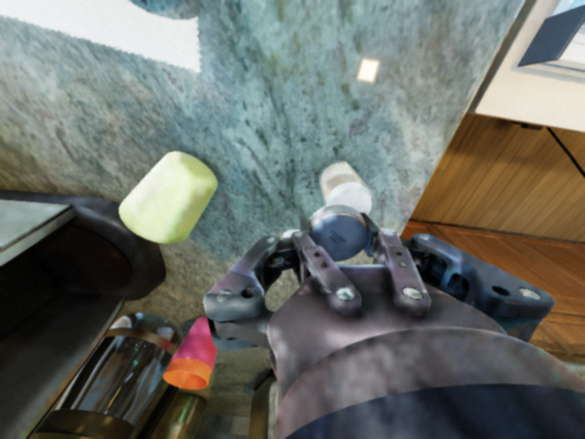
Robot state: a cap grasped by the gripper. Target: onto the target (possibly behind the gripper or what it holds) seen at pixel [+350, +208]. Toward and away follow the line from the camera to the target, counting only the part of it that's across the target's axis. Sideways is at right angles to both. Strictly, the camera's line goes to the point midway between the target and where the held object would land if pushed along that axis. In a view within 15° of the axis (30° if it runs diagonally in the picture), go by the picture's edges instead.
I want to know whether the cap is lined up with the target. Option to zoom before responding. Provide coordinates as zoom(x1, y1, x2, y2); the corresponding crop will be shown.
zoom(240, 150, 400, 310)
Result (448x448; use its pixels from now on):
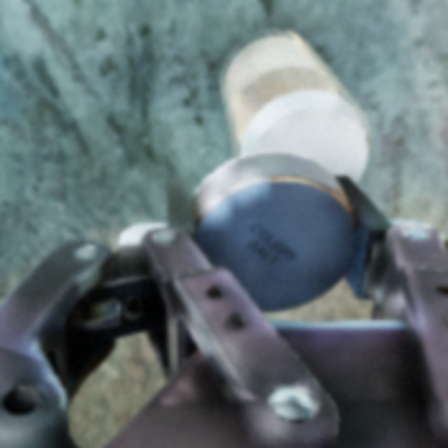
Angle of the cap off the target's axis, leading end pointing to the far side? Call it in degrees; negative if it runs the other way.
2
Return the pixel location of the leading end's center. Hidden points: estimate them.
(264, 221)
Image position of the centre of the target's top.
(309, 163)
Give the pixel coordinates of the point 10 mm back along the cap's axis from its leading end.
(270, 240)
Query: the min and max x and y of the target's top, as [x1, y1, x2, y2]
[245, 104, 374, 216]
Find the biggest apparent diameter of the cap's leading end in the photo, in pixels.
161 px
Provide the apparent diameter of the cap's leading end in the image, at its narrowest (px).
131 px
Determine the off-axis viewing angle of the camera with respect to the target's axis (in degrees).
31°
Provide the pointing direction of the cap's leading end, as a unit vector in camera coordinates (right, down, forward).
[0.03, -0.49, 0.87]
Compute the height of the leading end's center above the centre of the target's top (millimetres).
22.6 mm
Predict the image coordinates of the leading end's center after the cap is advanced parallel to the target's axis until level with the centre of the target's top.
(254, 182)
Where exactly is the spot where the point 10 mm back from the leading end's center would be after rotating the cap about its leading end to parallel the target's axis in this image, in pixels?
(270, 242)
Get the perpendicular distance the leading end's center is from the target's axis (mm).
18.2 mm
